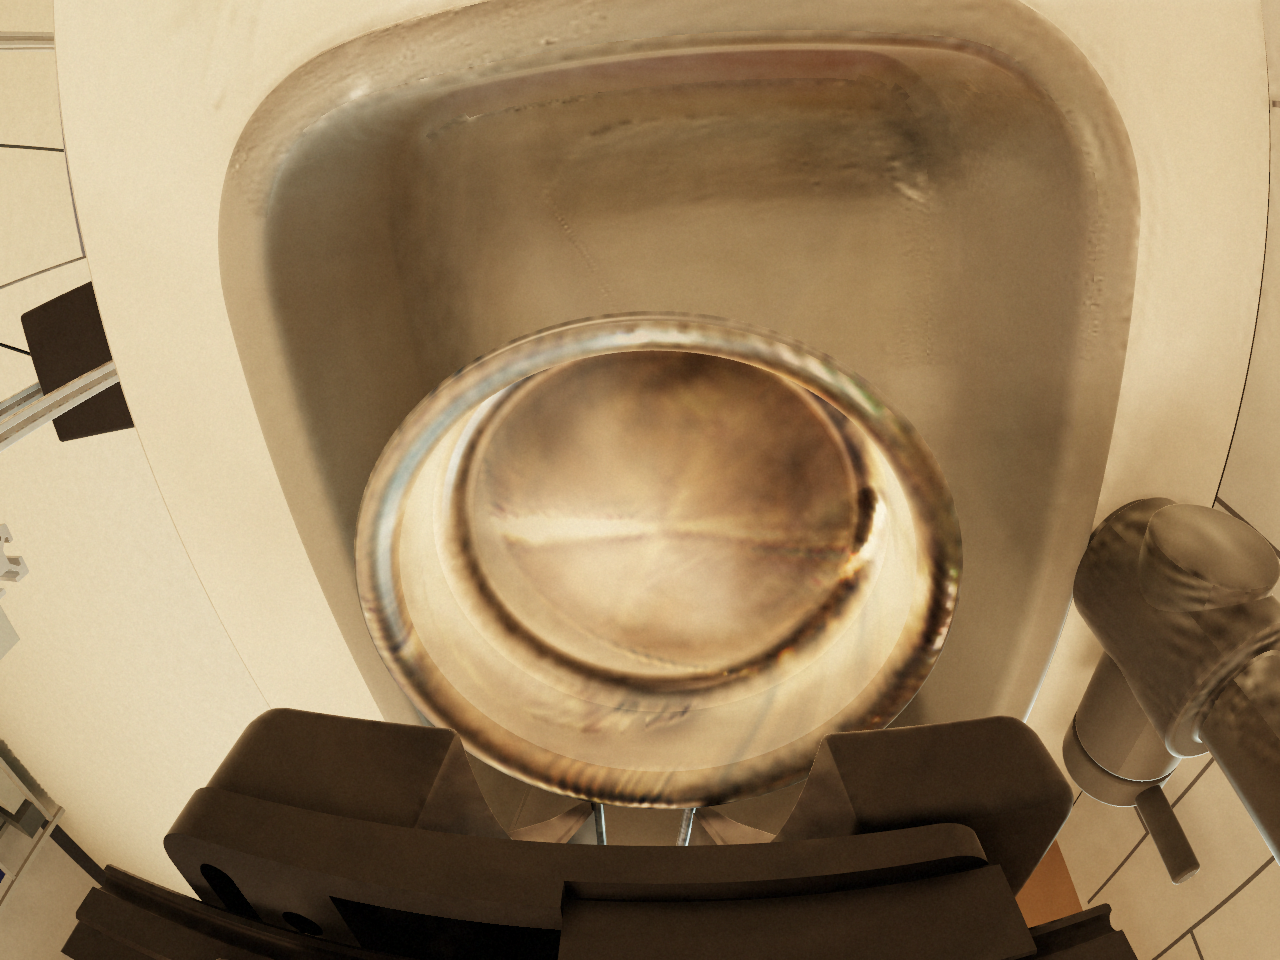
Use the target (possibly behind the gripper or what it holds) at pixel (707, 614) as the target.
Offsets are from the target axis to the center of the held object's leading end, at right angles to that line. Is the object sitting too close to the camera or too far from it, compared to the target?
Too close

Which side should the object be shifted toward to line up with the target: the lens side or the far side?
the far side

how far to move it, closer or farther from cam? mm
farther, 21.4 mm

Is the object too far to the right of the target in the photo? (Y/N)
N

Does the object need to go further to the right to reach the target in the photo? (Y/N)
Y
